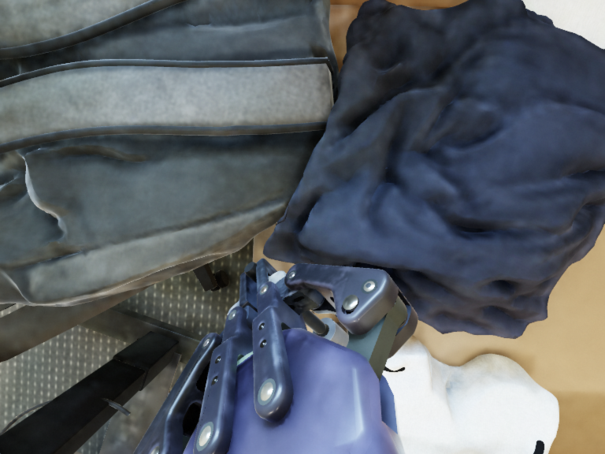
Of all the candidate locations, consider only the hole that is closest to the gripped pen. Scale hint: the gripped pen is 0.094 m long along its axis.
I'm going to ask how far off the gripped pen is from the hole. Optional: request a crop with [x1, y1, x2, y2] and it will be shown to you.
[260, 290, 360, 390]
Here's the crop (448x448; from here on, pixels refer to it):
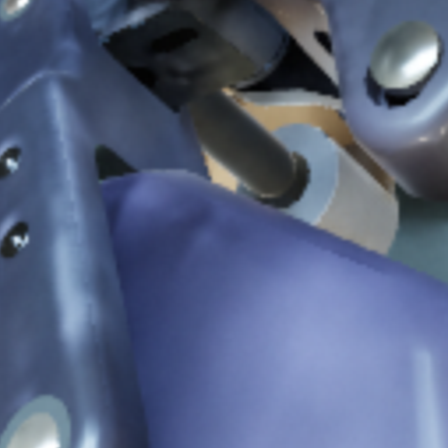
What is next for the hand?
Move the gripped pen 2.6 mm away from the viewer. Then push it straight in.
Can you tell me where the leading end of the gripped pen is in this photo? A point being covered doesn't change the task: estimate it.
[276, 175]
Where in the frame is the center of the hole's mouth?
[285, 180]
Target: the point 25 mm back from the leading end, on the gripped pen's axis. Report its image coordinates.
[205, 113]
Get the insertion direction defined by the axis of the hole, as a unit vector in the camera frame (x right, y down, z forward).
[0.58, 0.68, 0.45]
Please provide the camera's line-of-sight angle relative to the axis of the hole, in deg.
43 degrees
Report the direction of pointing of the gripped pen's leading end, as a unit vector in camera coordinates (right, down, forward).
[0.58, 0.67, 0.47]
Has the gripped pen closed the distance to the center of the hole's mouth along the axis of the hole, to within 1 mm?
no
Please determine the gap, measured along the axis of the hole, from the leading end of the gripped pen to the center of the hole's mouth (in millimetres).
5.4 mm
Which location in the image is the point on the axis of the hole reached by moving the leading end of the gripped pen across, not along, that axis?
[270, 167]
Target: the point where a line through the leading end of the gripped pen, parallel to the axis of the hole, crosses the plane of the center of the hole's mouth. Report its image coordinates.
[291, 188]
